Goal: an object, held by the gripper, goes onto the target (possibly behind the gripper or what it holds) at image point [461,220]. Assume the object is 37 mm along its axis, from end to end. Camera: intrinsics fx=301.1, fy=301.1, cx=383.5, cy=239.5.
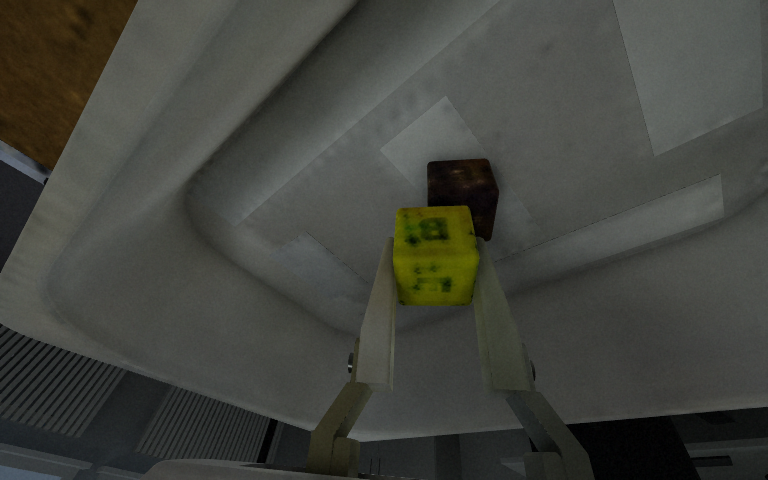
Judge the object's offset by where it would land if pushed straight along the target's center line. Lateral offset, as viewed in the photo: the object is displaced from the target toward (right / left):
Left

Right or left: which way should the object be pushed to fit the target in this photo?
It should be pushed to the right.

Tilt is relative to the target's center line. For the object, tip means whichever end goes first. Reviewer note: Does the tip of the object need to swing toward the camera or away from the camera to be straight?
The tip needs to swing 2° away from the camera.

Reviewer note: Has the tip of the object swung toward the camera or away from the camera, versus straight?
The tip has swung 2° toward the camera.

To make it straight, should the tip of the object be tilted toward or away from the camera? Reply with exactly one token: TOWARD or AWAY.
AWAY
